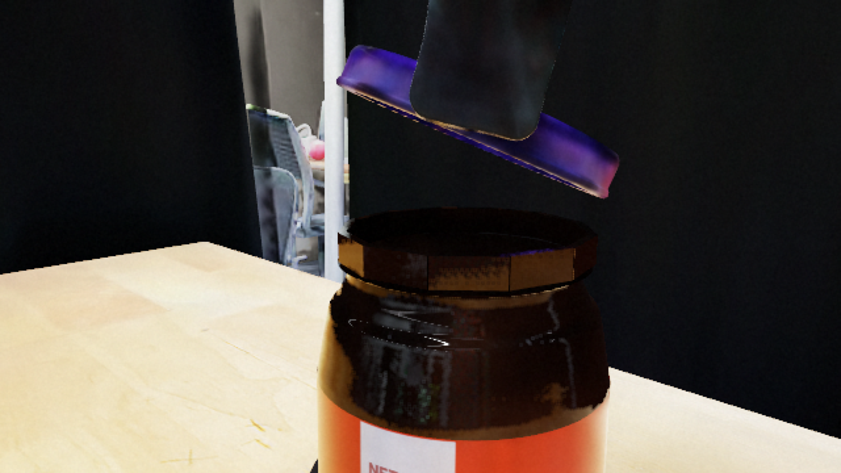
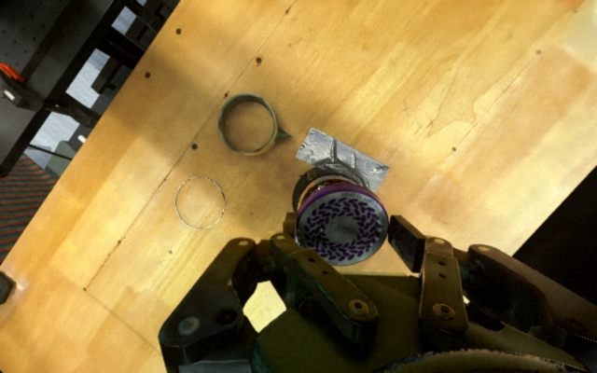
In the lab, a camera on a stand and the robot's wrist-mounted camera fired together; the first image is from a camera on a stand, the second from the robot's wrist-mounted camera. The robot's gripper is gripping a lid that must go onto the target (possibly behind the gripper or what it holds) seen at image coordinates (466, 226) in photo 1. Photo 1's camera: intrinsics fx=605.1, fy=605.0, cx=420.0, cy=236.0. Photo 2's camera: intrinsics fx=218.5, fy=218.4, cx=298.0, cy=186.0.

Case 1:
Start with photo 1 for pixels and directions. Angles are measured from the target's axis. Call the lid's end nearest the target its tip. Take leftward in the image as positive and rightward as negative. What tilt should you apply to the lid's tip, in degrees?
-22°

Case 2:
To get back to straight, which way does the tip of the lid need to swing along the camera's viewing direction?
Away from the camera

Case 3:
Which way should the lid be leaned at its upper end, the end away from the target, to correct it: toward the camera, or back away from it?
Toward the camera
